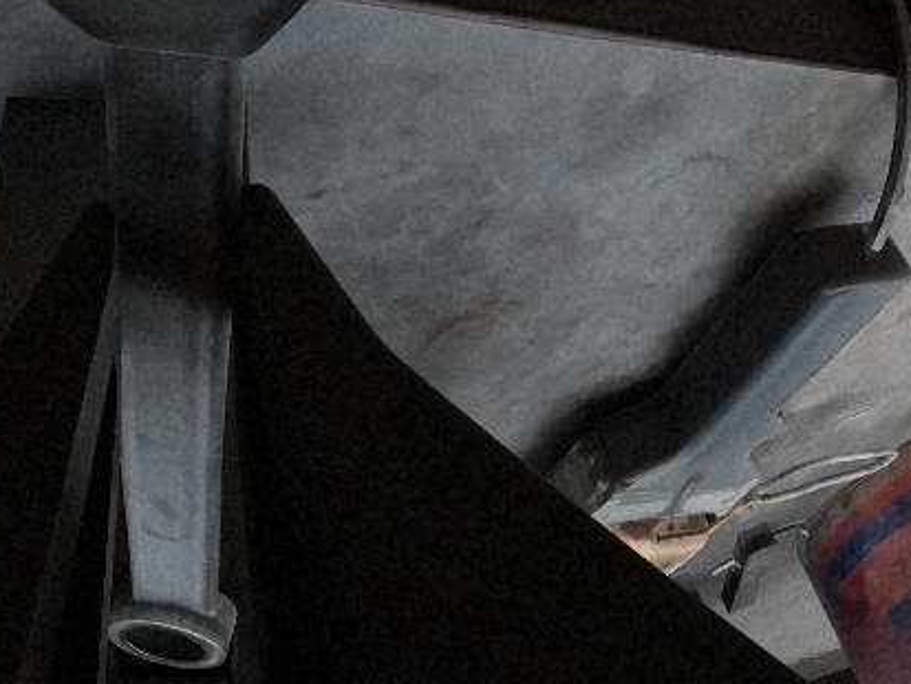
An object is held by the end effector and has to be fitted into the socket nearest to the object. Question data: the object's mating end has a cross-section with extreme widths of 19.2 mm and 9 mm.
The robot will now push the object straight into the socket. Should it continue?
Not yet. Turn the object 13° counterclockwise, as seen from its rear end. Then push it straight in.
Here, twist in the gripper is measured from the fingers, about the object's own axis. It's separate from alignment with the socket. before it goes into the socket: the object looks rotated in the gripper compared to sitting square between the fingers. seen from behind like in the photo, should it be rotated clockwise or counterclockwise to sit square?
counterclockwise
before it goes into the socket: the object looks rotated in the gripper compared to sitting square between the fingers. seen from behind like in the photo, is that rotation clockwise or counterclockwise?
clockwise
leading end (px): x=171, y=642
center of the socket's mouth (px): x=173, y=649
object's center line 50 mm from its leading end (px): x=172, y=513
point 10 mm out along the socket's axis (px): x=173, y=628
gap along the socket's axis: 0.3 cm
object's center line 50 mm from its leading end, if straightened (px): x=170, y=515
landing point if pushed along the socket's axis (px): x=171, y=649
